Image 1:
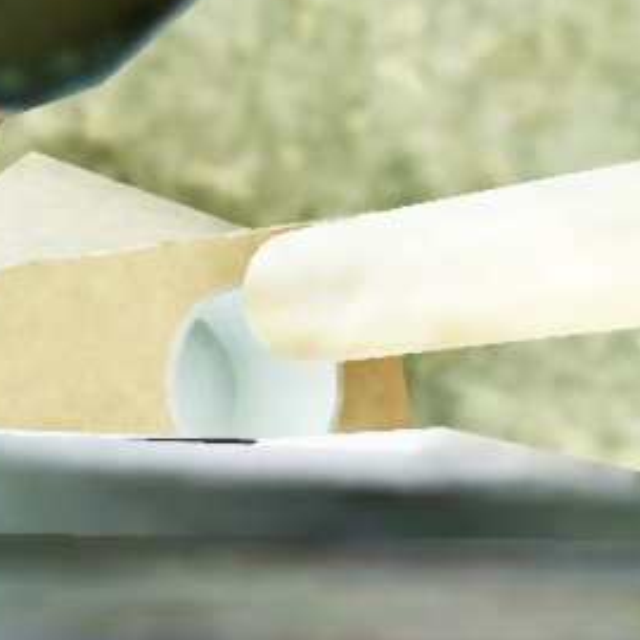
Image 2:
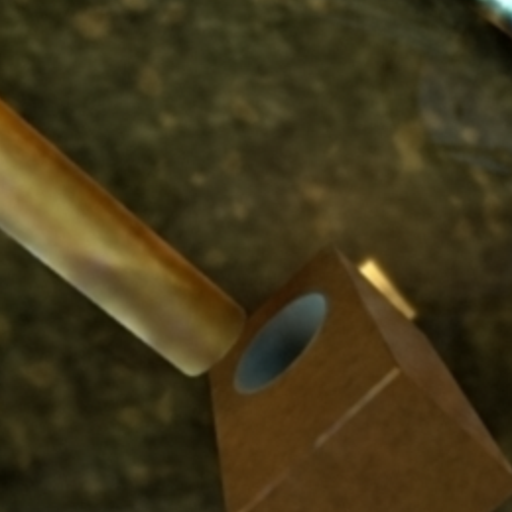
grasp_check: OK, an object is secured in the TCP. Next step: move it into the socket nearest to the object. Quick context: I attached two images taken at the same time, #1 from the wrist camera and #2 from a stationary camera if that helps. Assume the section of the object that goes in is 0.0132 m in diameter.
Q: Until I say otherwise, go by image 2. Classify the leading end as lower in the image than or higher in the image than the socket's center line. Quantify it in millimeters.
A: Lower, 6.5 mm
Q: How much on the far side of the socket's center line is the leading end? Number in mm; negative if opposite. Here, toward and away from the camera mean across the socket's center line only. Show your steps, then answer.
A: Image 2: leading end at (221, 346), socket at (280, 341)
Image 1: leading end at (294, 299), socket at (256, 381)
Let g be the gap along the axis, d the offset away from image 2's camera, and s the offset downward in image 2
s ≈ 6.5 mm
In image 2 it looks 6.2 mm out along the axis: 0.93 g + 0.36 d - 0.01 s = 6.2
In image 1 it looks 4.5 mm out along the axis: 0.51 g + 0.82 d - 0.26 s = 4.5
Solving: g = 5.0 mm, d = 4.4 mm
Answer: 4.4
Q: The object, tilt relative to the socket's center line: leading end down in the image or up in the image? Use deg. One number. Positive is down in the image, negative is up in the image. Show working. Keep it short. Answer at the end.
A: Leading end at (221, 346)
30 mm back along its center line: (60, 213)
If it were straight, that would be at (61, 211)
The difference has a component of 2.0 px down in the image
At about 7.32 px/mm, that's 2.0 / 7.32 = 0.3 mm
Its rear end leans asin(0.3 / 30) = 1° that way, so its leading end points up in the image
Answer: -1
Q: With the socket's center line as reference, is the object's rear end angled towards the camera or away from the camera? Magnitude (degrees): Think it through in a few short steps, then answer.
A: Leading end at (221, 346)
30 mm back along its center line: (60, 213)
If it were straight, that would be at (61, 211)
The difference has a component of 0.7 px towards the camera
At about 0.95 px/mm, that's 0.7 / 0.95 = 0.7 mm
Its rear end leans asin(0.7 / 30) = 1° that way, so its leading end points away from the camera
Answer: Towards, 1 degree
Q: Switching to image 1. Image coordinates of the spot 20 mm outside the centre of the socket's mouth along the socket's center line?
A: (366, 369)
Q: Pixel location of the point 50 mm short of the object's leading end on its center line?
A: (601, 248)
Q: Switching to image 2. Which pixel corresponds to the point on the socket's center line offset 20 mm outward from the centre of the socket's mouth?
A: (181, 253)
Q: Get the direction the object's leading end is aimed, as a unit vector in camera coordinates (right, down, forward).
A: [0.64, 0.59, 0.49]
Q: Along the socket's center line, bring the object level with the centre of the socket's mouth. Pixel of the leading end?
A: (244, 366)
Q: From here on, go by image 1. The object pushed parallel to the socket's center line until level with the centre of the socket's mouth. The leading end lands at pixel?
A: (268, 303)
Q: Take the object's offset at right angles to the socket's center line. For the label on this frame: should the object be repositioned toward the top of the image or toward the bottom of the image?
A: Bottom
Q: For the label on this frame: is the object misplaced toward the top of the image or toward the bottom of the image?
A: Top
